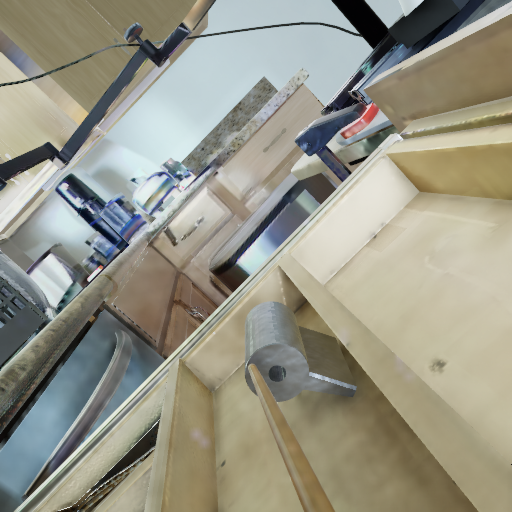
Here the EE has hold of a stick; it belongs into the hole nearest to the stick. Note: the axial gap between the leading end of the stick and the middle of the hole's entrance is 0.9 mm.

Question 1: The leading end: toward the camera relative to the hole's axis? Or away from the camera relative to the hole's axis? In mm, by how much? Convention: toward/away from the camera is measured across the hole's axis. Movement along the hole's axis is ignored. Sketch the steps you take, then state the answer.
Leading end at (252, 367), hole at (277, 373)
Gap along the axis ≈ 0.9 mm
Pushed straight in, it lands at (252, 366)
Its miss has a component of 9.4 px toward the camera
Scale that way ≈ 2.29 px/mm
Offset = 9.4 / 2.29 = 4.1 mm
=> 4.1 mm toward
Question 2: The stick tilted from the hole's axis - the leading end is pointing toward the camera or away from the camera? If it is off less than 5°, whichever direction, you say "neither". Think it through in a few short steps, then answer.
If it were straight, the stick would be seen about 28° from end-on
It's seen about 26° from end-on
Its back end leans 28 - 26 = 2° toward the camera, so its leading end points away from the camera
=> neither
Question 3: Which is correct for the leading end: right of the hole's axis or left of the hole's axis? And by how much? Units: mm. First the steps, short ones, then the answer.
Leading end at (252, 367), hole at (277, 373)
Gap along the axis ≈ 0.9 mm
Pushed straight in, it lands at (252, 366)
Its miss has a component of 24.6 px left
Scale that way ≈ 2.53 px/mm
Offset = 24.6 / 2.53 = 9.7 mm
=> 9.7 mm left
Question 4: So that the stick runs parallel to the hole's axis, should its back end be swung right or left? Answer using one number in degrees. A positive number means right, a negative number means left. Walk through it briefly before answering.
Leading end at (252, 367)
50 mm back along its center line: (284, 437)
If it were straight, that would be at (254, 450)
The difference has a component of 31.1 px right
At about 3.44 px/mm, that's 31.1 / 3.44 = 9.0 mm
Its back end leans asin(9.0 / 50) = 10° that way, so its leading end points left
=> -10
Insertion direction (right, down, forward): [-0.02, -0.26, 0.97]
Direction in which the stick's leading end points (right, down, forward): [-0.20, -0.19, 0.96]
